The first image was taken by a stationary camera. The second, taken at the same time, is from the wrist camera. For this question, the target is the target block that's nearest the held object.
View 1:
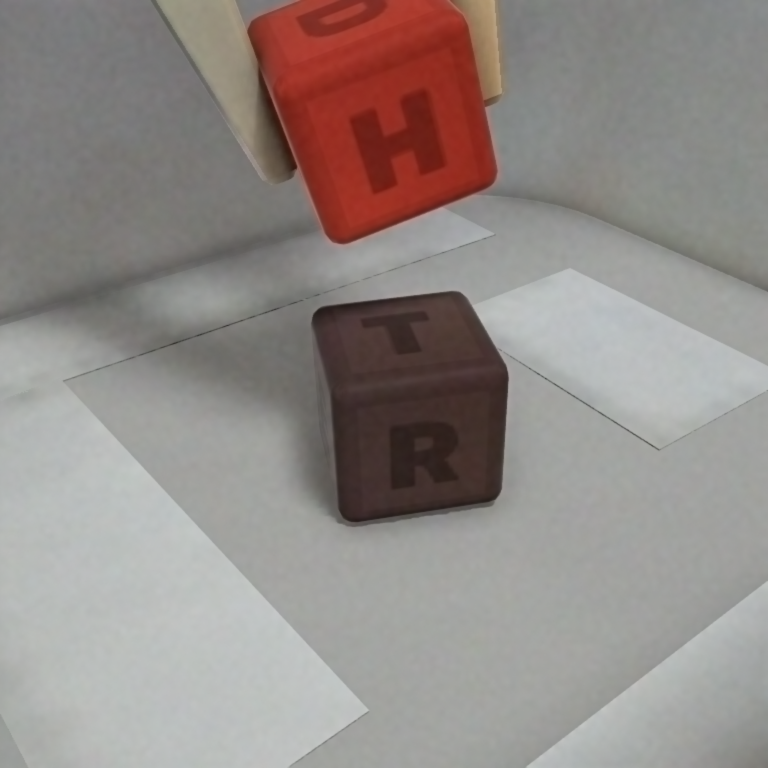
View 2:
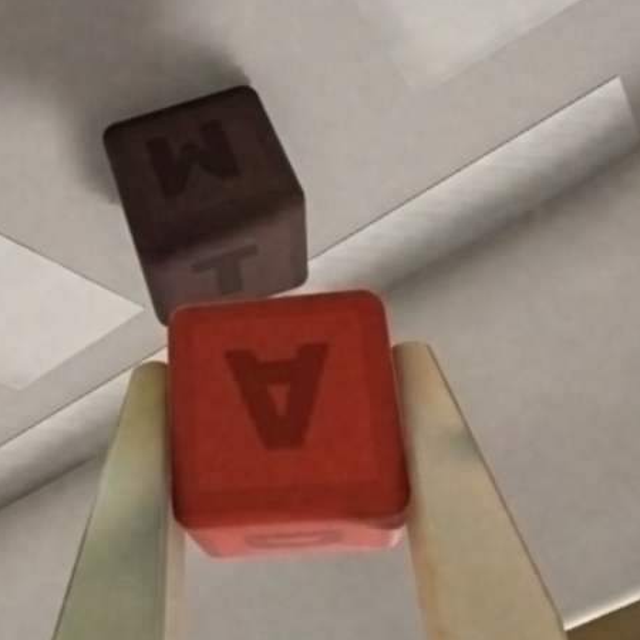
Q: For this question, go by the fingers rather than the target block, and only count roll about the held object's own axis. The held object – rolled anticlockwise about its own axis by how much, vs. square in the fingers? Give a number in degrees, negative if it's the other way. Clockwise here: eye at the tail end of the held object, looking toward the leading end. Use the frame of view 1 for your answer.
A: +2
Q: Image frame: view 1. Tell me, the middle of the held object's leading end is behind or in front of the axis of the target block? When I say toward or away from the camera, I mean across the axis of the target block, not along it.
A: behind
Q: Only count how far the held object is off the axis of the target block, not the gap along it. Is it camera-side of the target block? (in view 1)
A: No.
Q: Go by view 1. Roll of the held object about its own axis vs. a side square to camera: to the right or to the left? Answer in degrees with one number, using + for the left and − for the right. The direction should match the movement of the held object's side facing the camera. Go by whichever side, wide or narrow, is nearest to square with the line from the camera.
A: -7
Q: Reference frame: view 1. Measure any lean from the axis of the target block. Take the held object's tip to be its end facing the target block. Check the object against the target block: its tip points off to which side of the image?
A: Right
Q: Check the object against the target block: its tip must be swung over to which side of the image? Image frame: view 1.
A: Left
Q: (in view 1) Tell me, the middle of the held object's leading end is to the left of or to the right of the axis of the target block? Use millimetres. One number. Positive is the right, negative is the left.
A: -1
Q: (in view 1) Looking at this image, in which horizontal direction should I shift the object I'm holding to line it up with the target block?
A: To the right.
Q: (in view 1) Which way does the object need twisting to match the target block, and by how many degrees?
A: Clockwise, 3°
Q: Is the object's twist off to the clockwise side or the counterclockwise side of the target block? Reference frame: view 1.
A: counterclockwise
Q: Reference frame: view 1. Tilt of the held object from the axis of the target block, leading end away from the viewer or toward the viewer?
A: away
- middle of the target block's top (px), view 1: x=404, y=332
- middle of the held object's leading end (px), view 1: x=395, y=181
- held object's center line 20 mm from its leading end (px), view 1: x=367, y=89
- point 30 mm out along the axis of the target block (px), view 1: x=402, y=187
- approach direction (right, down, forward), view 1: [0.03, 0.83, 0.56]
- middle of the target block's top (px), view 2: x=231, y=272
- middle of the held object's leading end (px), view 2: x=279, y=329
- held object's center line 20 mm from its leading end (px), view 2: x=289, y=446
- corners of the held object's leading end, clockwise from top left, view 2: x=168, y=301, x=378, y=282, x=374, y=353, x=198, y=368
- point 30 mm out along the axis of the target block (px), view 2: x=282, y=403
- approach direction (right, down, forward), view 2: [-0.29, -0.75, 0.59]
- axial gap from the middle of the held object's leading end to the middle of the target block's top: 25 mm
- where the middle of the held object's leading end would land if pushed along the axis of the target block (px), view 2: x=235, y=219
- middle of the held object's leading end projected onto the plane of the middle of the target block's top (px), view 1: x=397, y=290
